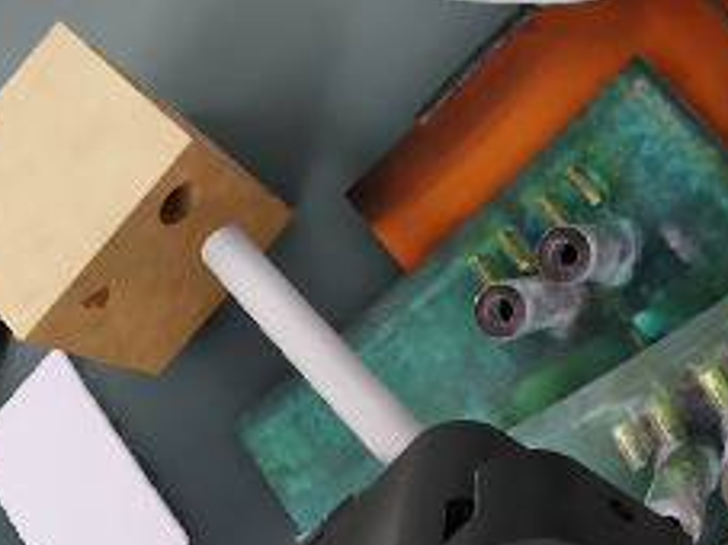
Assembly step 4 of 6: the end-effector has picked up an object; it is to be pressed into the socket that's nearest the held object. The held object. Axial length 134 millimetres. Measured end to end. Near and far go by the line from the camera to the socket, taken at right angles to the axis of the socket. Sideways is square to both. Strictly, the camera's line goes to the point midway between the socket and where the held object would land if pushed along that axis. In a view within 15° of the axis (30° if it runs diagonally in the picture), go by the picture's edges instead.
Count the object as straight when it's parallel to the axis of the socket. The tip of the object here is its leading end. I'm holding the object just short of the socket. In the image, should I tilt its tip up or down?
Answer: Down

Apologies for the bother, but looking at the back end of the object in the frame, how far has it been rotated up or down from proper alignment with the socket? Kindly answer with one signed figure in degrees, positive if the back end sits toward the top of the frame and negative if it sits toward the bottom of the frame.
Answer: -5°

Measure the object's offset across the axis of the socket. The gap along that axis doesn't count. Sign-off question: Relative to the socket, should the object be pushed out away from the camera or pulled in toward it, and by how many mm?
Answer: In toward the camera, 8.3 mm

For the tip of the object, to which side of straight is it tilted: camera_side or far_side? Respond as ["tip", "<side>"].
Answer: ["tip", "far_side"]

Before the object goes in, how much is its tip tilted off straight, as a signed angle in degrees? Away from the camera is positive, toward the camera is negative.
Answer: +2°

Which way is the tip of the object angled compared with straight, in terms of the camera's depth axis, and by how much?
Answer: Away from the camera, 2°
